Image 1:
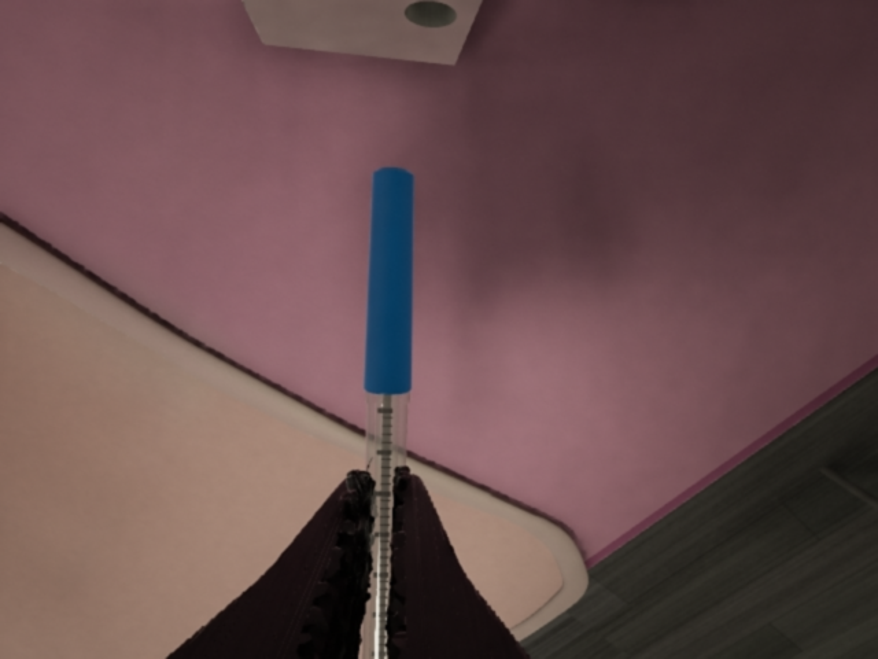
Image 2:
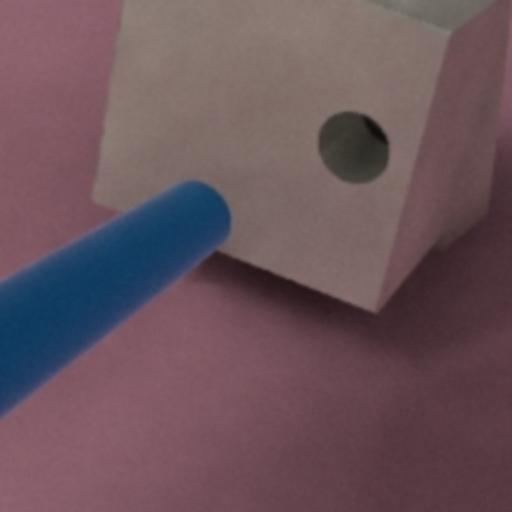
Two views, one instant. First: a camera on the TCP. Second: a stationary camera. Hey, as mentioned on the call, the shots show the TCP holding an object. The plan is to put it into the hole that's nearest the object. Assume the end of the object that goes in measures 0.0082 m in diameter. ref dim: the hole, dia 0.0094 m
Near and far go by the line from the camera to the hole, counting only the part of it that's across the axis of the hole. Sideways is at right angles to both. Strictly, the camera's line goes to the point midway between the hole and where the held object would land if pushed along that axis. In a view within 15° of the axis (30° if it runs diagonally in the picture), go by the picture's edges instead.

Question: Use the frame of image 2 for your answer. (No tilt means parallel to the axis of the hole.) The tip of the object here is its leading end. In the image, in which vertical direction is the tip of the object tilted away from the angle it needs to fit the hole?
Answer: Down
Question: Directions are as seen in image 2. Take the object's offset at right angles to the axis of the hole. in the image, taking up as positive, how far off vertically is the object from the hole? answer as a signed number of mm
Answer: +5 mm
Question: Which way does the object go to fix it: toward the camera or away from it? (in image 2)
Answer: Toward the camera, 3 mm.
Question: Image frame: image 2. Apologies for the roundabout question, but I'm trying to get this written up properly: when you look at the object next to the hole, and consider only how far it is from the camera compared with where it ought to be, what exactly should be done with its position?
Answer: Move it closer to the camera
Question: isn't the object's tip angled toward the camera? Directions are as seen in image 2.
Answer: no
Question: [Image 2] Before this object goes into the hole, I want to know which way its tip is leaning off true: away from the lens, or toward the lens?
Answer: Away from the lens
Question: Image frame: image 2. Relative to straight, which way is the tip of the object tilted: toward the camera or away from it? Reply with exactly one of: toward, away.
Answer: away
